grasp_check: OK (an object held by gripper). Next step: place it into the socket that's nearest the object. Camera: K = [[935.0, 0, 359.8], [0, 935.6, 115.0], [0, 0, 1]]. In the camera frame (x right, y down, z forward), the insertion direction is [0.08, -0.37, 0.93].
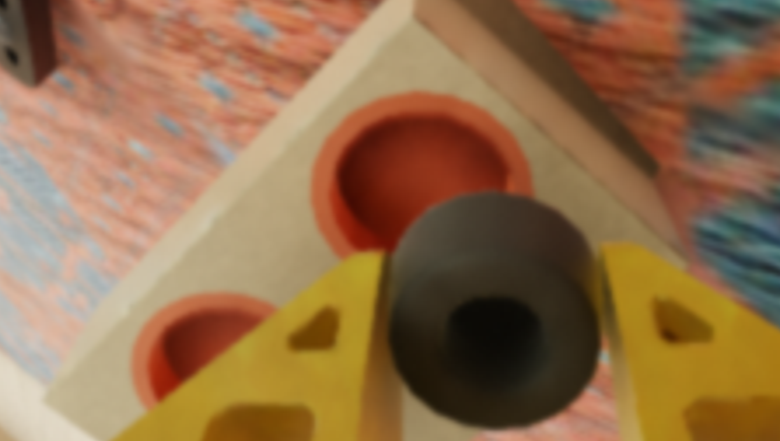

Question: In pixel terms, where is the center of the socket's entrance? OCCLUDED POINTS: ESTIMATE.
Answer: (420,196)

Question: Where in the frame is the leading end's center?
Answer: (493,282)

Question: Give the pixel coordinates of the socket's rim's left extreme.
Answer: (329,198)

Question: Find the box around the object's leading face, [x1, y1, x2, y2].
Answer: [390, 187, 599, 369]

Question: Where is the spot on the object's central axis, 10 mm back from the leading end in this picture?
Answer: (493,327)

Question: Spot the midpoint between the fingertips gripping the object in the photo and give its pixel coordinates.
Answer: (489,262)

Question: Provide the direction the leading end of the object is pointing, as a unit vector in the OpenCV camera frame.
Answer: [0.13, -0.34, 0.93]

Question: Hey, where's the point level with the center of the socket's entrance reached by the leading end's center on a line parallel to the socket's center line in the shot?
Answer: (484,194)

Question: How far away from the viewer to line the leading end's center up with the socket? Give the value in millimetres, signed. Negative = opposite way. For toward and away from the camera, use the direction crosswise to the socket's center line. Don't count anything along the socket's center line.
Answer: 0.1

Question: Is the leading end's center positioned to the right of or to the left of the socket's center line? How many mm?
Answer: 9.3 mm right
